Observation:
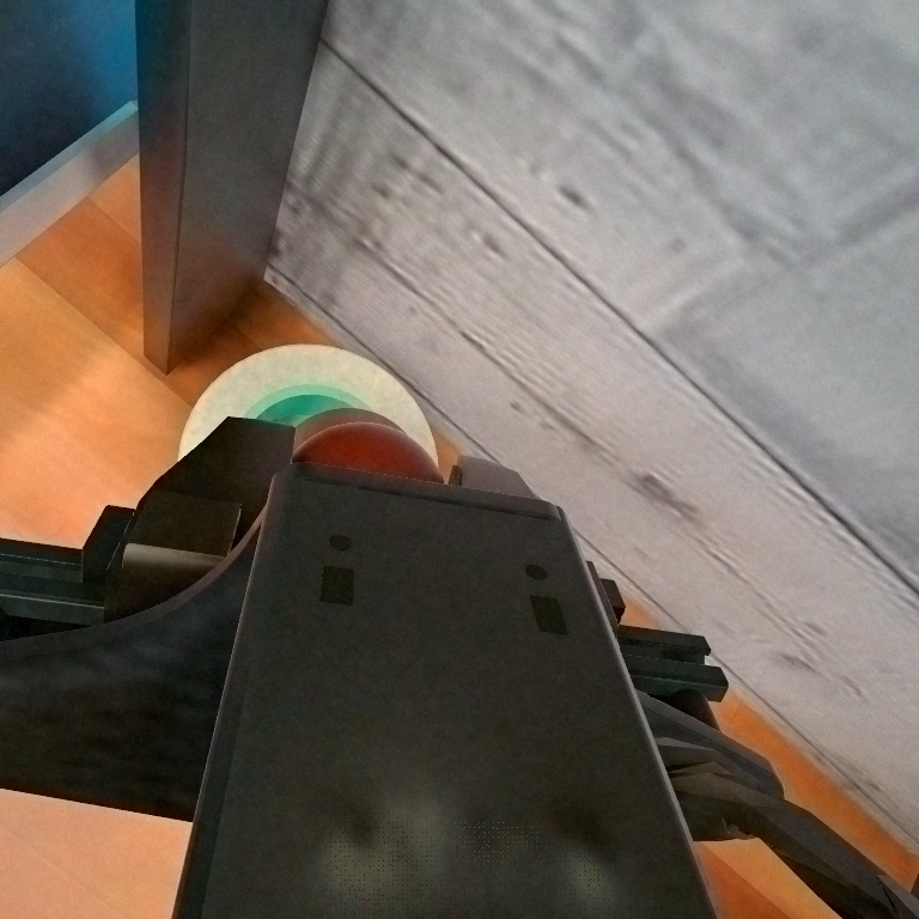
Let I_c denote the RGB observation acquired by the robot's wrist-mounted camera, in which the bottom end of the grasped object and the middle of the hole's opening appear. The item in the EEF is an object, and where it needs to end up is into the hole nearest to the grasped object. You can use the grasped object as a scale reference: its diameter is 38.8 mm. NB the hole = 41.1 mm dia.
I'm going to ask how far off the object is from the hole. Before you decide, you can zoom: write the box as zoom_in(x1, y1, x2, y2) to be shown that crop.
zoom_in(150, 360, 500, 710)
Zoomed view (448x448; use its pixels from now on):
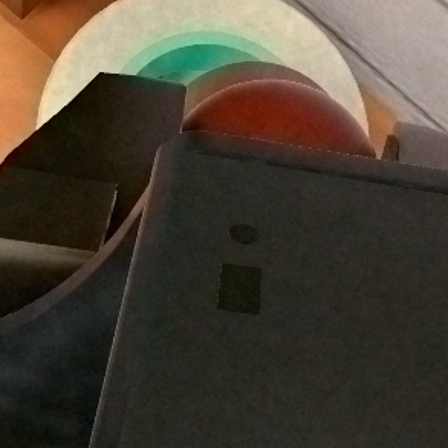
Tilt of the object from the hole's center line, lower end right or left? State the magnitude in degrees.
Right, 7.5°
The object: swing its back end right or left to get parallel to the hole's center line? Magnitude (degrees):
Right, 7.5°
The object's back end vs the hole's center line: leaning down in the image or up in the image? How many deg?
Down, 13.8°
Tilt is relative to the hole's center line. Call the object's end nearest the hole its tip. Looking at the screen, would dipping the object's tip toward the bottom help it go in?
Yes
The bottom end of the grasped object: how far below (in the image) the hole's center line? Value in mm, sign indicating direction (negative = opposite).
8.9
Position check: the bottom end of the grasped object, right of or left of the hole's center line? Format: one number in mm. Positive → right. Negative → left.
5.0
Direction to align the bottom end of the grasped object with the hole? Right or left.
Left
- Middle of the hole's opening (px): (211, 137)
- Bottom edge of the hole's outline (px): (208, 234)
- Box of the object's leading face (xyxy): [150, 61, 353, 263]
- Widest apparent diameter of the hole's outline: 195 px
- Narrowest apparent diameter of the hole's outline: 188 px
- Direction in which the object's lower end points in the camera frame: [-0.18, -0.04, 0.98]
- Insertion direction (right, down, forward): [-0.32, 0.19, 0.93]
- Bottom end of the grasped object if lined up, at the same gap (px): (229, 115)
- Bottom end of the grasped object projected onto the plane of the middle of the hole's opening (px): (233, 179)
